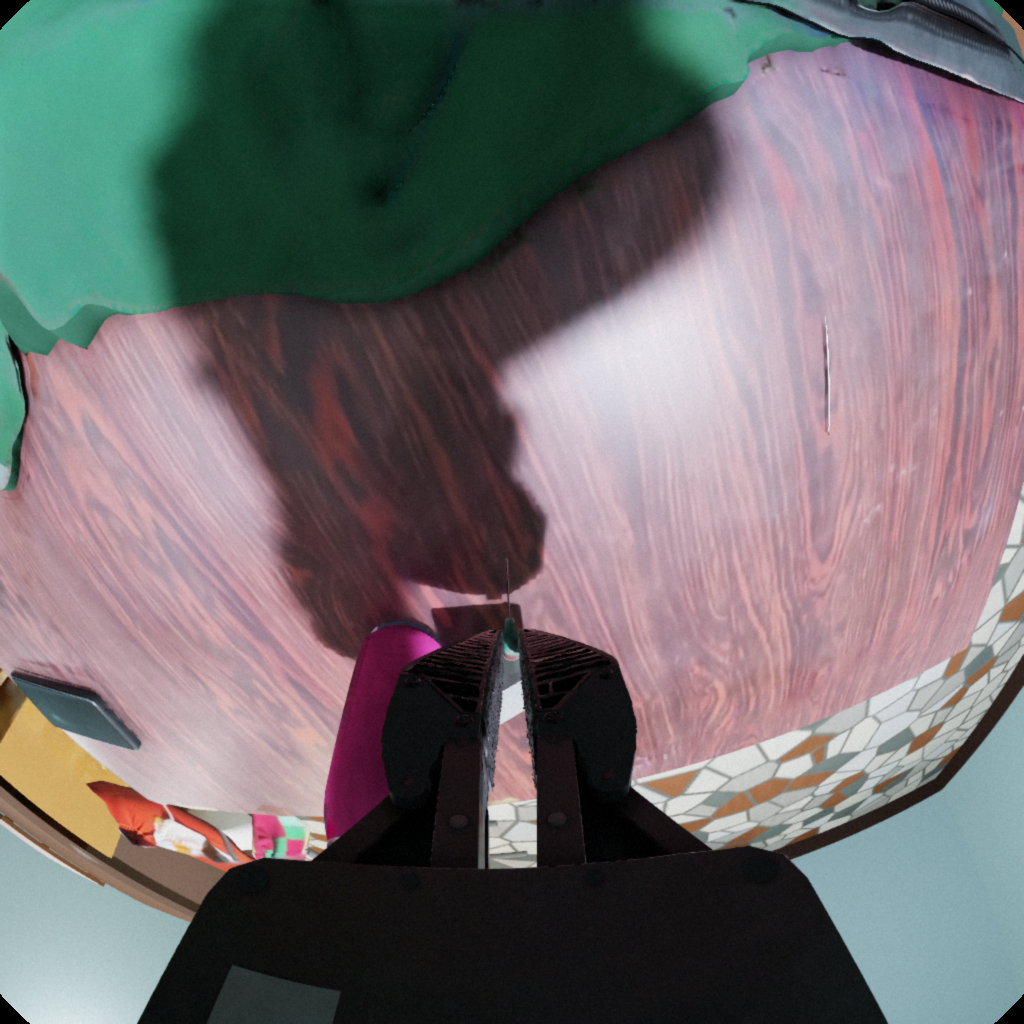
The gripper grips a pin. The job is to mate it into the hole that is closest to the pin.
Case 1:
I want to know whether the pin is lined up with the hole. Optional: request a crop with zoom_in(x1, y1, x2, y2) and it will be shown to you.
zoom_in(470, 580, 570, 680)
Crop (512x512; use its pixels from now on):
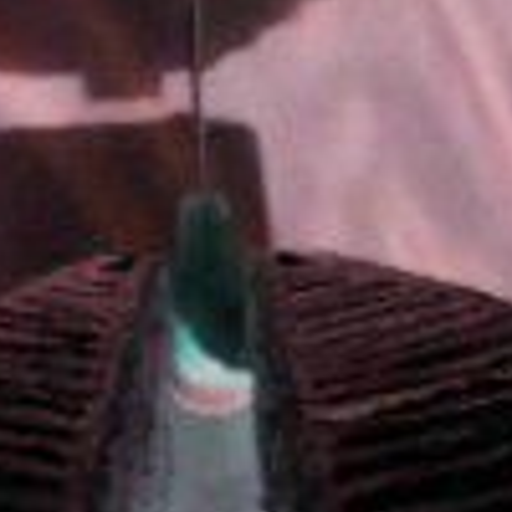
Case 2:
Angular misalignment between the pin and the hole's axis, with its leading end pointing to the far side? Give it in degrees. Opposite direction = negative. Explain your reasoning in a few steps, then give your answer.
Leading end at [214, 379]
30 mm back along its center line: [195, 103]
If it were straight, that would be at [191, 177]
The difference has a component of 78.9 px to the far side
At about 12.59 px/mm, that's 78.9 / 12.59 = 6.3 mm
Its back end leans asin(6.3 / 30) = 12° that way, so its leading end points to the near side
Final answer: -12
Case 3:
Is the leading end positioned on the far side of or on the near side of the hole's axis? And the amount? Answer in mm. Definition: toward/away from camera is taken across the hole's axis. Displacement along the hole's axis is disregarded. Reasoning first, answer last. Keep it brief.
Leading end at [214, 379], hole at [207, 429]
Gap along the axis ≈ 2.9 mm
Pushed straight in, it lands at [216, 395]
Its miss has a component of 32.6 px to the far side
Scale that way ≈ 11.56 px/mm
Offset = 32.6 / 11.56 = 2.8 mm
Final answer: Far side, 2.8 mm
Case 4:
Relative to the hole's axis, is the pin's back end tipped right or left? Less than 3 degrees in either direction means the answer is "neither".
neither
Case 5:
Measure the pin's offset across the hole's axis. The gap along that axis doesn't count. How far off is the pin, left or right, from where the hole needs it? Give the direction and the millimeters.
1.0 mm right
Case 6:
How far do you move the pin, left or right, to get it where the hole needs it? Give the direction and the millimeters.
1.0 mm left
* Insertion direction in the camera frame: [0.05, 0.69, 0.73]
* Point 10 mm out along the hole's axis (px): [200, 371]
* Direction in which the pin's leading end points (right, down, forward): [0.04, 0.82, 0.57]
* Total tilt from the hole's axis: 12 degrees
